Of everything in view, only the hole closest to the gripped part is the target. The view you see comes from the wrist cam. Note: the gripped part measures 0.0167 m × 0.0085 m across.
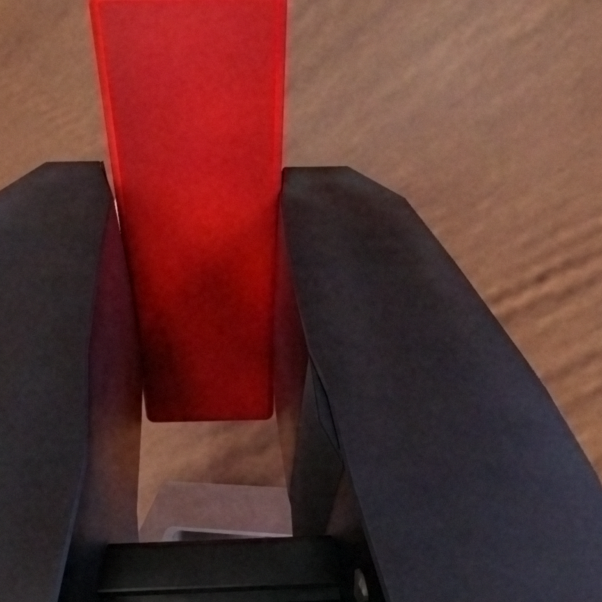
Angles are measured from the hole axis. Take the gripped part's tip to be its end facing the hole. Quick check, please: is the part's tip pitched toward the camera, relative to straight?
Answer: No

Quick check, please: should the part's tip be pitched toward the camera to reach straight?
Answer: Yes

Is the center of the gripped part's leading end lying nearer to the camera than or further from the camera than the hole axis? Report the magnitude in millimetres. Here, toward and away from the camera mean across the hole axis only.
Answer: 0.2 mm further

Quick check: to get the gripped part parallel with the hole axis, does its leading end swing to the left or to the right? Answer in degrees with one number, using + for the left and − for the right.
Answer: -1

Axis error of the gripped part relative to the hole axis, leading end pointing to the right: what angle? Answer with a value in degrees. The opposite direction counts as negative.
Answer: -1

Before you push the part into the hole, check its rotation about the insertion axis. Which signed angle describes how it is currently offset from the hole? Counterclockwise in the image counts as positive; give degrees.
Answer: +11°

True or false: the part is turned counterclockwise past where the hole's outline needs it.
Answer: True

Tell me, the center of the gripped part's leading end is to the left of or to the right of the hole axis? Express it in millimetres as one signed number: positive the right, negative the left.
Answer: -0.6

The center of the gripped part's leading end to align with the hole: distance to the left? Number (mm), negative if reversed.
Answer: -0.6

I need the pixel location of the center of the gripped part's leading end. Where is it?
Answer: (210, 402)

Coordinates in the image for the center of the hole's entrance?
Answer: (225, 557)

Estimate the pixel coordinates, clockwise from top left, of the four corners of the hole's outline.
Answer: (175, 530), (290, 538), (283, 588), (155, 577)

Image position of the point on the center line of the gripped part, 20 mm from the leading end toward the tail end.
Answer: (204, 274)

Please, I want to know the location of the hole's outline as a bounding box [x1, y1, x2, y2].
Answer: [155, 530, 290, 588]

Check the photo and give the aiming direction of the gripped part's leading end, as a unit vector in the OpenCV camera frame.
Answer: [0.00, 0.79, 0.61]

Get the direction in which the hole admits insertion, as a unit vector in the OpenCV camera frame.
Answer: [0.04, 0.92, 0.39]

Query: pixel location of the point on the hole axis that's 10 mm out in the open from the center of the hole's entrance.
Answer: (221, 503)

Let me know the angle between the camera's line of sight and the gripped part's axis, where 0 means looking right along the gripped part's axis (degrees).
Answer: 48

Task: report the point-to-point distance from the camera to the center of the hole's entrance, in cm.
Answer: 9.6 cm

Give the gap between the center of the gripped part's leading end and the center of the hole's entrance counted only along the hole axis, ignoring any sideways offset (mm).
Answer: 26.7

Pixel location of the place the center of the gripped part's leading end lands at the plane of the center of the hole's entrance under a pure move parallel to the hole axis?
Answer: (221, 556)

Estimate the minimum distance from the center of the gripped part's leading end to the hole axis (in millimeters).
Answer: 0.6
